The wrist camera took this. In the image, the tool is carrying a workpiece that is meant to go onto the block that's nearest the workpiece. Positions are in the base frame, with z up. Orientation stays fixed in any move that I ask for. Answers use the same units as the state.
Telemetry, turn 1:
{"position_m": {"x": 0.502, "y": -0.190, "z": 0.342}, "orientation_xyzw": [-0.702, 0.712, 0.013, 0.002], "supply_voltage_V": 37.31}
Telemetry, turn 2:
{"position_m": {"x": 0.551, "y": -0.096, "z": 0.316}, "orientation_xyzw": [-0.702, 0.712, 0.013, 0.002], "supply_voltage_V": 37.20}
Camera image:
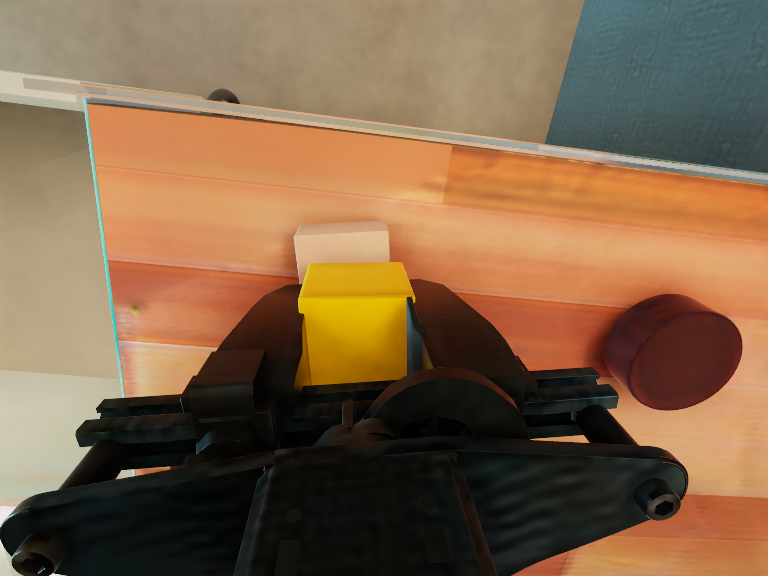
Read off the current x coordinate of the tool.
0.551 m
